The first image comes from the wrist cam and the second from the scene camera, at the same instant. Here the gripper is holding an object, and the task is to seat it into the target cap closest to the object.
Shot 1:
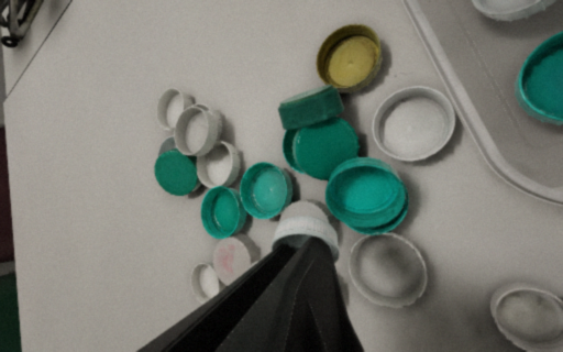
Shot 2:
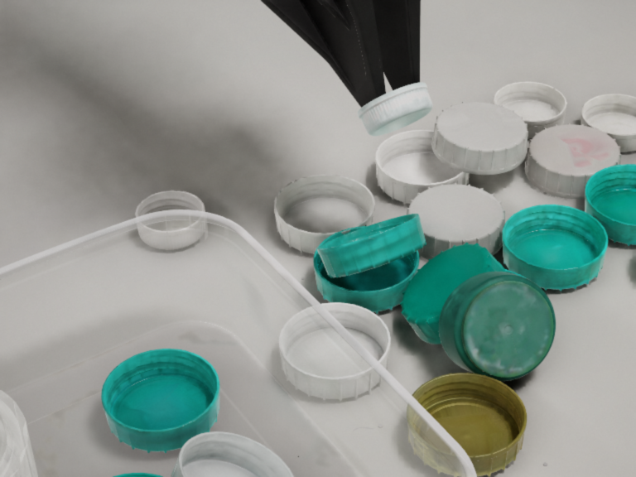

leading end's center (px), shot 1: [306, 232]
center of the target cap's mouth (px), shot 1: [363, 198]
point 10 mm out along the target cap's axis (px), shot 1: [364, 210]
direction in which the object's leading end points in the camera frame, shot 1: [0.14, -0.68, 0.72]
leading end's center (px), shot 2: [401, 122]
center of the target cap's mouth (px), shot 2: [367, 231]
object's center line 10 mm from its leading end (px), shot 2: [391, 98]
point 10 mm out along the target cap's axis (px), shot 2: [359, 206]
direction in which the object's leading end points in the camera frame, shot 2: [0.39, 0.92, -0.11]
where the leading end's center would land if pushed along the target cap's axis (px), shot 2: [431, 210]
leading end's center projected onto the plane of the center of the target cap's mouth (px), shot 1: [315, 188]

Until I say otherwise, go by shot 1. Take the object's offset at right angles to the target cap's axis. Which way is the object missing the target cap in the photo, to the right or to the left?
It's missing it to the left.

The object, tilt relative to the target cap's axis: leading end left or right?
left

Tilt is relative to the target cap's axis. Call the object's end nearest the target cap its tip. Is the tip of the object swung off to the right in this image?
No.

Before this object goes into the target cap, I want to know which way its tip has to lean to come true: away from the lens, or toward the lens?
Away from the lens

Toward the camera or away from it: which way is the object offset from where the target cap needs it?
Toward

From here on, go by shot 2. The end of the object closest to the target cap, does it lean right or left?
It leans right.

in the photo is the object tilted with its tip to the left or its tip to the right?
right

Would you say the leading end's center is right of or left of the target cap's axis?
right

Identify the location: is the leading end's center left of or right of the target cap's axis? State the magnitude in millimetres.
right, 25 mm
